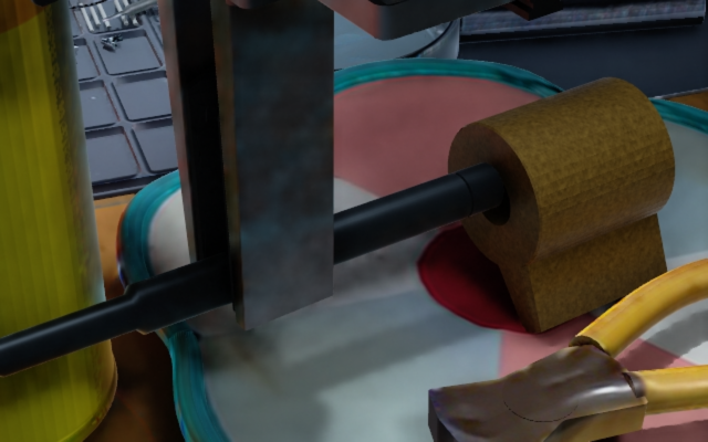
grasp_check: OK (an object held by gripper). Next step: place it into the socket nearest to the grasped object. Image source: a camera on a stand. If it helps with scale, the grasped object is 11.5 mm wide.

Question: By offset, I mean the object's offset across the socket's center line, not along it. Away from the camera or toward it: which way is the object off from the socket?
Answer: toward

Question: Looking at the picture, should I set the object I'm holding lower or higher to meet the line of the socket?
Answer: lower

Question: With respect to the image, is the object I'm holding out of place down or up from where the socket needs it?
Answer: up
